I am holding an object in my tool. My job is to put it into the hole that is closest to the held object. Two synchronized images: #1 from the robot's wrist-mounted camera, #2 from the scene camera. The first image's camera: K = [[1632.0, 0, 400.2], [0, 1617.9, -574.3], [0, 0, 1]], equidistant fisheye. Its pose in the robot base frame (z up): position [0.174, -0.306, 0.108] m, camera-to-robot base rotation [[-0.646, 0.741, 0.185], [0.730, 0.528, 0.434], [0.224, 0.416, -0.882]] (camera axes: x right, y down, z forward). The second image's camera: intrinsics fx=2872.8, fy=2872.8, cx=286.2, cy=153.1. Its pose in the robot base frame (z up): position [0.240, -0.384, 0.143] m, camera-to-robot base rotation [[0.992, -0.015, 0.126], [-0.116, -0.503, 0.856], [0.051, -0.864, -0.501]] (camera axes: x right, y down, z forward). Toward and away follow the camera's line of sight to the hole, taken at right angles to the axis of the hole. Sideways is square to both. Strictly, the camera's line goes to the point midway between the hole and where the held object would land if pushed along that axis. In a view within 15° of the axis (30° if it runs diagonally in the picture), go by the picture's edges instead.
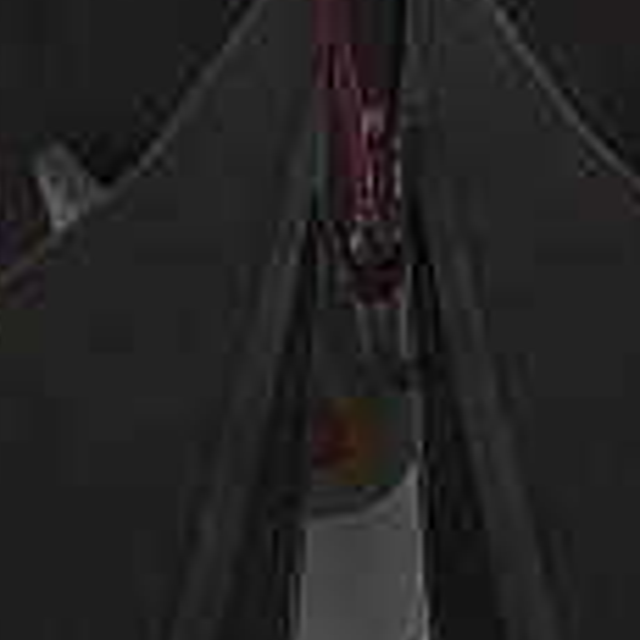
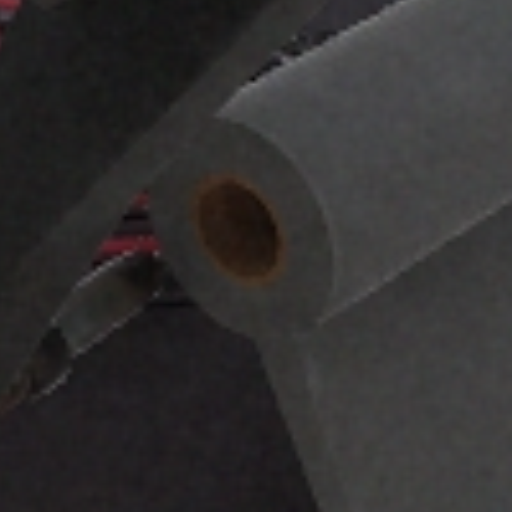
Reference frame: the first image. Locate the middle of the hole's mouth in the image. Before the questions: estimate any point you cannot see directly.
(317, 433)

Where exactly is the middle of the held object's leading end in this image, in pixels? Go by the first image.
(387, 357)

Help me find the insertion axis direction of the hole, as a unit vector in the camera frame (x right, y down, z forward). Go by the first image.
[0.05, 0.90, 0.44]

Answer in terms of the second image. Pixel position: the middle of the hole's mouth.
(238, 230)

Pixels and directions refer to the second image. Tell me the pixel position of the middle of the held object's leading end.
(152, 266)

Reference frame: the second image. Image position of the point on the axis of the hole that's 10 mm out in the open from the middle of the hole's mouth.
(142, 287)

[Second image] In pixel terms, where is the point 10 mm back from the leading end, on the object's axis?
(56, 333)

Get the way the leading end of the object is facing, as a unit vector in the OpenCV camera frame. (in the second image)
[0.63, -0.44, 0.64]

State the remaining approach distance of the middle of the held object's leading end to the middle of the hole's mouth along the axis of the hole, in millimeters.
0 mm

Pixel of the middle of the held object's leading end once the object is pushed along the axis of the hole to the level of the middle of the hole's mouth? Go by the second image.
(156, 264)

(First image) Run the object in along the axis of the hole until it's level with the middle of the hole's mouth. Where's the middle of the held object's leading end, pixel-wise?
(387, 360)

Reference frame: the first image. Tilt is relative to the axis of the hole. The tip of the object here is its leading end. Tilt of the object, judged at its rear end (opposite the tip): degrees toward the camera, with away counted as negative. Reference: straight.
-5°

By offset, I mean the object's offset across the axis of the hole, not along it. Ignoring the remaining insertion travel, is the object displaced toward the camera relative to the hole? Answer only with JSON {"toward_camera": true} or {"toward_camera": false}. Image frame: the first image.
{"toward_camera": false}

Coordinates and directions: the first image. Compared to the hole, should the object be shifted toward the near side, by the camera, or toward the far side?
Toward the near side, 7 mm.

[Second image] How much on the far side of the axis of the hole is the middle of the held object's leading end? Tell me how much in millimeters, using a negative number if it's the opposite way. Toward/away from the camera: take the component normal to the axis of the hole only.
9

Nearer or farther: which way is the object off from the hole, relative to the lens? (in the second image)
Farther
